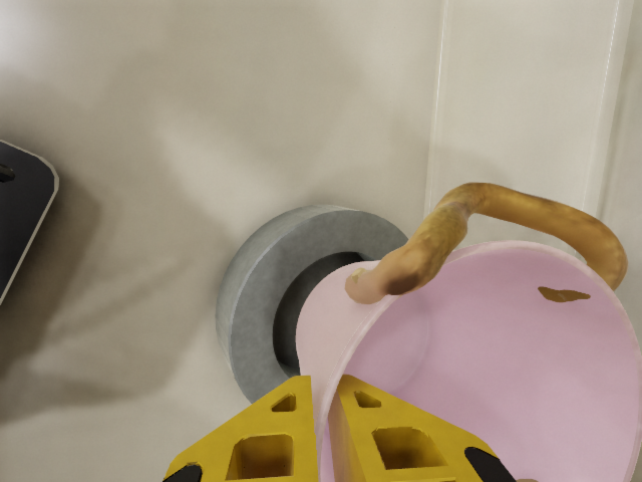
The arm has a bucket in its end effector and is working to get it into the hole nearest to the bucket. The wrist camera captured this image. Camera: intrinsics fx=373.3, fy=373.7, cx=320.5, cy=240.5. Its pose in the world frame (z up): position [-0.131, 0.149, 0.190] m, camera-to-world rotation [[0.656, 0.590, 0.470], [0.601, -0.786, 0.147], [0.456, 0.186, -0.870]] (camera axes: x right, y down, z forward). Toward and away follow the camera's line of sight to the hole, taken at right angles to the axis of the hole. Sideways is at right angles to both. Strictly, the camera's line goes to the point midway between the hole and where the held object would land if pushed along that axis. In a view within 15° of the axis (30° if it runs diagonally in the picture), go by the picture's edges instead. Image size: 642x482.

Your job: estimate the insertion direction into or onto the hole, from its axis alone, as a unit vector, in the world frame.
[0.00, 0.00, -1.00]

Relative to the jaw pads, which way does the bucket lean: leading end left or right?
left

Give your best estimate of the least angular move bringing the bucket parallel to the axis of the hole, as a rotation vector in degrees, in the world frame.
[-1, 14, 0]

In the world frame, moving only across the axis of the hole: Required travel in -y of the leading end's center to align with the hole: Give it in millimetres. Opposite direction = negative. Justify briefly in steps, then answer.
Move down in the image ≈ 3.2 mm, along [0.02, -1.00, 0.00]
Move away from the camera ≈ 0.3 mm, along [1.00, 0.02, 0.00]
y: 3.2 × -1.0 + 0.3 × 0.02 = -3.2 mm
Answer: 3.2

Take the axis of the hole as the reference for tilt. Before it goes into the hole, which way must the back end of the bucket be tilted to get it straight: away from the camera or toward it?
The back end must be tilted 14° away from the camera.
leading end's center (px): x=365, y=332
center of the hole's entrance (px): x=341, y=322
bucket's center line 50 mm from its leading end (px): x=418, y=373
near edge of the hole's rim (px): x=289, y=285
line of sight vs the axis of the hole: 38°
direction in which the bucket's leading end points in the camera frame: [-0.27, -0.06, 0.96]
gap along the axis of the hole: 20.0 mm
